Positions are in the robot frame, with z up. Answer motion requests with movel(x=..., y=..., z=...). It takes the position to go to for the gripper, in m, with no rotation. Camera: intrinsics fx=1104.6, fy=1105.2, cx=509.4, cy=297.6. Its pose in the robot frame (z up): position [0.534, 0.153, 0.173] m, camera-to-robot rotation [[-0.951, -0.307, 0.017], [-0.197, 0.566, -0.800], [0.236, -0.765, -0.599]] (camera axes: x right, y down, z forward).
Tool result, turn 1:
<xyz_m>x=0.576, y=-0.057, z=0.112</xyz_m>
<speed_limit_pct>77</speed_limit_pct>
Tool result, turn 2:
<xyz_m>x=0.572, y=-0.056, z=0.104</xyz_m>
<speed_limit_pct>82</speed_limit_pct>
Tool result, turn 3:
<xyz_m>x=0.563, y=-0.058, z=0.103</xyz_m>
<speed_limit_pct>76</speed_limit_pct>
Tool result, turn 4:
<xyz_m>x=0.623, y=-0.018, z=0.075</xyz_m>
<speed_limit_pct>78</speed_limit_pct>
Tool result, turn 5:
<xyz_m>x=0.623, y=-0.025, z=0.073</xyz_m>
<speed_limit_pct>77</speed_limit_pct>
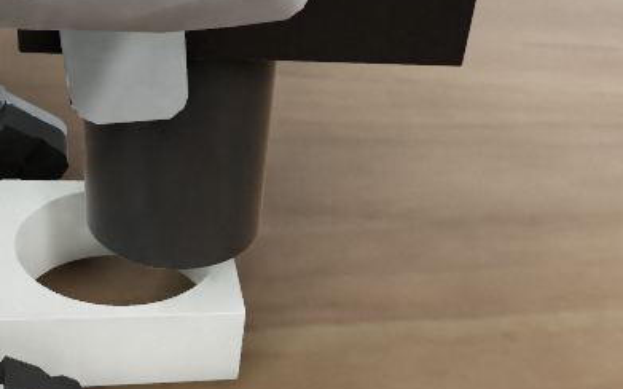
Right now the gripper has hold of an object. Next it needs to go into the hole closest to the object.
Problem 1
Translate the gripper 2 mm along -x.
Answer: movel(x=0.621, y=-0.025, z=0.073)
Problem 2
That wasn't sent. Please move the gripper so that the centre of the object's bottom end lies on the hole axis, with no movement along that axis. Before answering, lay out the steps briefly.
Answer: Now at x=0.623, y=-0.025, z=0.073
Move by x=0.010, y=0.005, z=0.000
x: 0.623 + 0.010 = 0.633
y: -0.025 + 0.005 = -0.020
z: 0.073 + 0.000 = 0.073
Answer: movel(x=0.633, y=-0.020, z=0.073)
